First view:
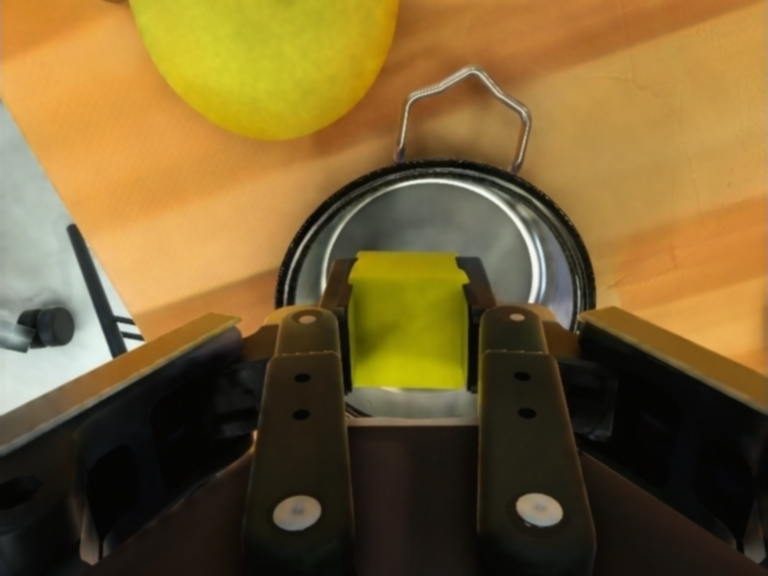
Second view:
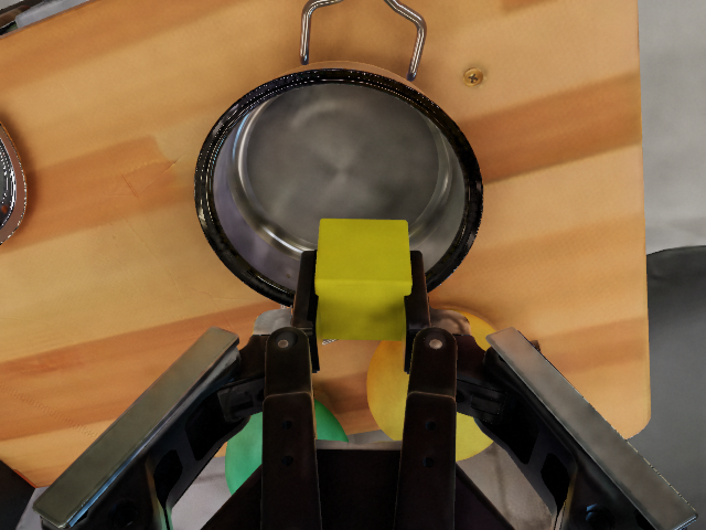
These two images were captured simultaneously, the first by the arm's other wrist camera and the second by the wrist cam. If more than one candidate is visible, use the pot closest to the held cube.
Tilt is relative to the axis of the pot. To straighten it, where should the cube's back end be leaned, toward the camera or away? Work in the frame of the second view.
It should be leaned toward the camera.
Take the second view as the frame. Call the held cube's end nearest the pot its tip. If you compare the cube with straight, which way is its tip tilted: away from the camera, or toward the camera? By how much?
Toward the camera, 7 degrees
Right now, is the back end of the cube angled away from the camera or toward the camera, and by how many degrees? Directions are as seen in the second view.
Away from the camera, 7 degrees
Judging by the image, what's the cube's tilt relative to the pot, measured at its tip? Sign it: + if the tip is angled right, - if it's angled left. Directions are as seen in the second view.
-2°
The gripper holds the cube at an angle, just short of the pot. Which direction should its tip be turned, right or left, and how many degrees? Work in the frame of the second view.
Right, 2 degrees
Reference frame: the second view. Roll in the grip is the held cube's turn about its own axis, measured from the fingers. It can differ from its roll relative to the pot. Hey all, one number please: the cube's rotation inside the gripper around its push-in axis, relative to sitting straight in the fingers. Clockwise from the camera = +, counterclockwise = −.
2°
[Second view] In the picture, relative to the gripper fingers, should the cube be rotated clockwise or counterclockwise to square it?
It should be rotated counterclockwise.
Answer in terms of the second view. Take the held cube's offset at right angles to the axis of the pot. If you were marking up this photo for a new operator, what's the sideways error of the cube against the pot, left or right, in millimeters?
Right, 9.7 mm
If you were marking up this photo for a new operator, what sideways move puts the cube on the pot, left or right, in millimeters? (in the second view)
Left, 9.7 mm
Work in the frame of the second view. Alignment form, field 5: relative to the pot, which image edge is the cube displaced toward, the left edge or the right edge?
Right edge
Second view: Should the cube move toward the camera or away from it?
toward
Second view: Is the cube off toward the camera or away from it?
away
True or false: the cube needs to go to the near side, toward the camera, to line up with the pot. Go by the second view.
True
